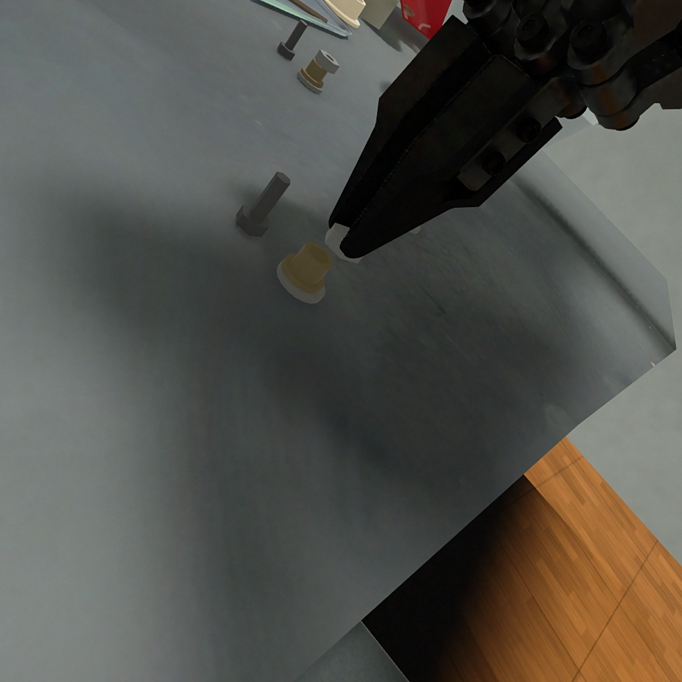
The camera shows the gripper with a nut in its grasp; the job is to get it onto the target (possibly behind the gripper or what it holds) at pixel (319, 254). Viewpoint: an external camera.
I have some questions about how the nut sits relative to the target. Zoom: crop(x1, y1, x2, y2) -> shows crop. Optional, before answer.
crop(270, 200, 370, 300)
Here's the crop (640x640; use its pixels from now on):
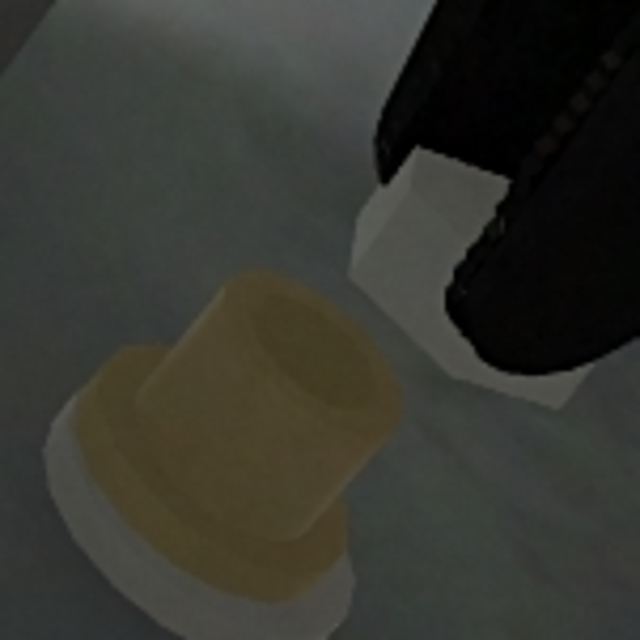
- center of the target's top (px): [315, 352]
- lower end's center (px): [458, 311]
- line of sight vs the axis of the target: 63.0 deg
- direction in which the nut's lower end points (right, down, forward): [-0.55, 0.67, 0.50]
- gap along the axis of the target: 4 mm
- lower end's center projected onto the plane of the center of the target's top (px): [400, 377]

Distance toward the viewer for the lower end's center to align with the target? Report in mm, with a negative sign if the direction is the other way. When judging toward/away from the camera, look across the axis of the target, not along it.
+4

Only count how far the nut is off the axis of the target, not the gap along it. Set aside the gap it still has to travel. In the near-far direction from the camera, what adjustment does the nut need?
Move it nearer the camera.

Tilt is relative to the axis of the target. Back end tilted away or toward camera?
away

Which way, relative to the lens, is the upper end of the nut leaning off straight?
Away from the lens

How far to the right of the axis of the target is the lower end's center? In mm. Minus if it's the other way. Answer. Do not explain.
+4

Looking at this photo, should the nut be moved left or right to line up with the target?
It should be moved left.
